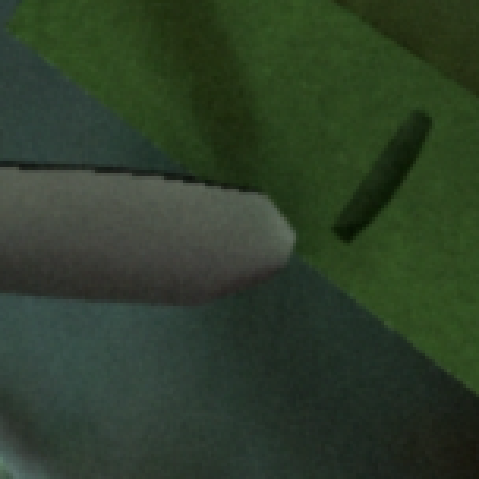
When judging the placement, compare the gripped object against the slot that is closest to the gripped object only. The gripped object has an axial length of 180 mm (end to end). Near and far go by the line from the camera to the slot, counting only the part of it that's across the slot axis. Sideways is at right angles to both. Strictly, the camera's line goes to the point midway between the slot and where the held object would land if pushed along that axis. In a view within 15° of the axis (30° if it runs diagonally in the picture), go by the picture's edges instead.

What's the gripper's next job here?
Tilt the gripped object's back end 10° down in the image and 8° toward the camera, pivoting on its leading end. Move the gripped object 6 mm up in the image and 11 mm toward the camera. Then push it straight in.
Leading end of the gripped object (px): [280, 257]
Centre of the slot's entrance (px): [384, 178]
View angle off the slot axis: 21°
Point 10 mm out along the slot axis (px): [345, 184]
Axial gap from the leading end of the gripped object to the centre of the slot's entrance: 3 mm
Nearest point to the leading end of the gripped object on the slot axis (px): [371, 180]
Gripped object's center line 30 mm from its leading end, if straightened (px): [144, 284]
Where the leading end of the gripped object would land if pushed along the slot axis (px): [293, 254]
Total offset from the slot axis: 13 mm
